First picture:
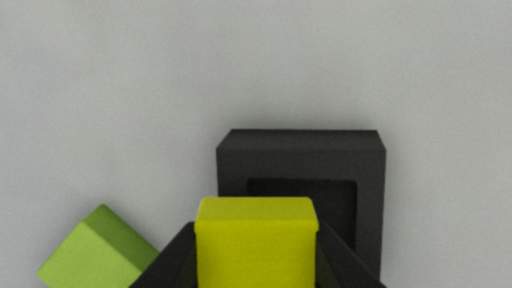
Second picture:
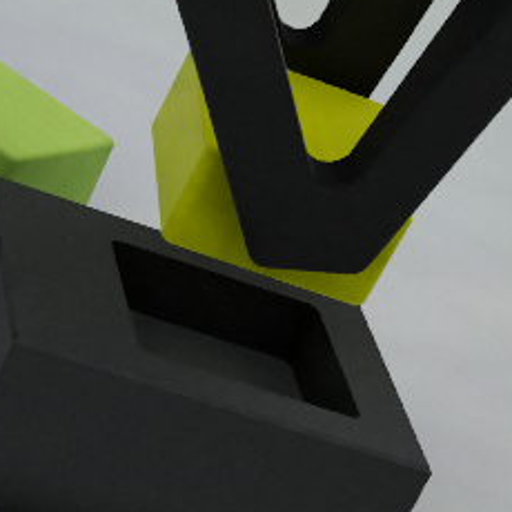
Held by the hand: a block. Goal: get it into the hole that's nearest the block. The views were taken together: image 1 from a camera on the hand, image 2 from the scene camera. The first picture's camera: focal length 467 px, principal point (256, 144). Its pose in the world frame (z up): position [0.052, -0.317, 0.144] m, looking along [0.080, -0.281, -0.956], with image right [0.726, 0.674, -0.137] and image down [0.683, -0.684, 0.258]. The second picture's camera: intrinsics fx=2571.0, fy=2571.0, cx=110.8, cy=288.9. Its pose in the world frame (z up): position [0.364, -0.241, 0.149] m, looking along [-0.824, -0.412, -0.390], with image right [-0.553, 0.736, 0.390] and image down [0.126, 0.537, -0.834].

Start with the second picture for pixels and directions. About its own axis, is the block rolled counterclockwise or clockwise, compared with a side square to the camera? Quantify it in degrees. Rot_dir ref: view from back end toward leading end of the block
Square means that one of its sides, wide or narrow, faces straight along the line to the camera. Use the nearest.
counterclockwise, 19 degrees

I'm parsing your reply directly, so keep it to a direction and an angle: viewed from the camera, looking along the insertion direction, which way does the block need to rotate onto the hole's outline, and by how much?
counterclockwise 2°

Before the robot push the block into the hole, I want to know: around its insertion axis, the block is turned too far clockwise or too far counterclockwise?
Too far clockwise

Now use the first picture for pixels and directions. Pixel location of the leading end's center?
(256, 246)

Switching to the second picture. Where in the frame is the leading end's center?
(253, 216)

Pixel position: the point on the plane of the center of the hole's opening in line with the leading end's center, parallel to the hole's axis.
(219, 286)

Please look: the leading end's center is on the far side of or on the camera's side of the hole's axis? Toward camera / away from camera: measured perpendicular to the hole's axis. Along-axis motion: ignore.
far side

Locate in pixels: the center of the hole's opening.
(232, 326)

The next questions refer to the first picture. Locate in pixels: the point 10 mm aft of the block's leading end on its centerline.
(256, 266)

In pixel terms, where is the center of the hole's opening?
(300, 230)

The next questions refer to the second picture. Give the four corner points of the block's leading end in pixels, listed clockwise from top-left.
(148, 125), (339, 192), (364, 312), (159, 242)

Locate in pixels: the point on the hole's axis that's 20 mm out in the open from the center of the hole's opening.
(298, 193)

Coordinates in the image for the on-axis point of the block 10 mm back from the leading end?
(286, 155)

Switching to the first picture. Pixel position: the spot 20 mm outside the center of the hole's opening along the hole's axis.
(297, 266)

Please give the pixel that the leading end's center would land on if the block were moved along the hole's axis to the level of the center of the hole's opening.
(261, 228)

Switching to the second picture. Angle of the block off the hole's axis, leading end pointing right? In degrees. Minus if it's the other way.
-2

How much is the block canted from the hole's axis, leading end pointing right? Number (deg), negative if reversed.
-2

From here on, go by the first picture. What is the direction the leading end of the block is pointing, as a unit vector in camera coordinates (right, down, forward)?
[0.00, -0.27, 0.96]

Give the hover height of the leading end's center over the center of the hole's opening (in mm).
10.8 mm

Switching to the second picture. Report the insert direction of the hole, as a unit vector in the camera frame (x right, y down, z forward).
[-0.39, 0.83, 0.39]

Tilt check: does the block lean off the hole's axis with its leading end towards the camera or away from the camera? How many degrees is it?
away, 8 degrees

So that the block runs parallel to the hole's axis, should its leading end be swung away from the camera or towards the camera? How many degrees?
towards, 8 degrees
